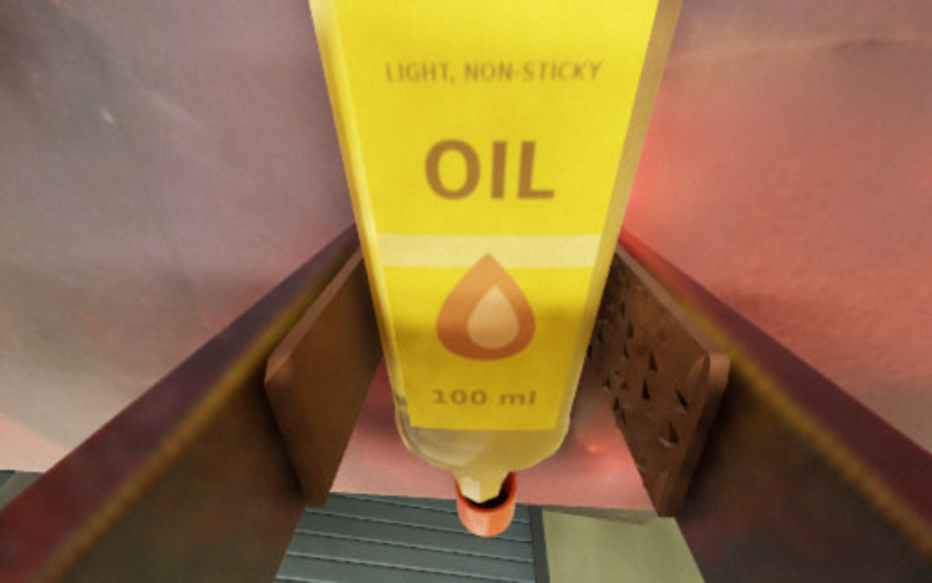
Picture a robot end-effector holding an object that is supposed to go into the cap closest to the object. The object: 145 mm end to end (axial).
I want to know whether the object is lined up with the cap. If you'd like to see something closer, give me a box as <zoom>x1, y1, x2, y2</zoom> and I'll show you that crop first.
<zoom>400, 393, 590, 583</zoom>
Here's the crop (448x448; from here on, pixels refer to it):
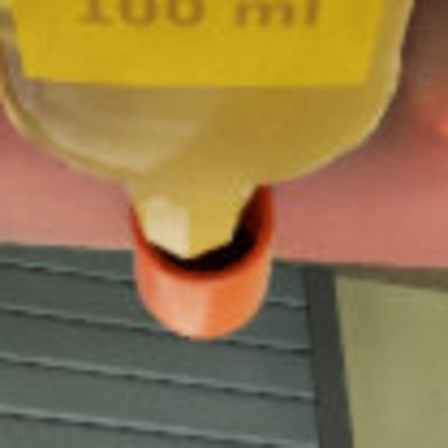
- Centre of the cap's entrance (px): [202, 208]
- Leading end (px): [187, 198]
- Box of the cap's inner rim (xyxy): [141, 149, 263, 272]
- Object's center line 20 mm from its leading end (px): [189, 122]
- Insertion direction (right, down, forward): [0.03, 0.78, 0.63]
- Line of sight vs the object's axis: 25.2°
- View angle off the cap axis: 25.2°
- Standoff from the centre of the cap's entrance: 2.7 mm
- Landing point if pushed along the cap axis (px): [187, 207]

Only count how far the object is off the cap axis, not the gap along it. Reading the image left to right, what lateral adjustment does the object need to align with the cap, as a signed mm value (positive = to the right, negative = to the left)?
+2.0 mm

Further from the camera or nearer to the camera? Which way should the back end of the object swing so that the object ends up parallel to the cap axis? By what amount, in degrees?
0.4° further
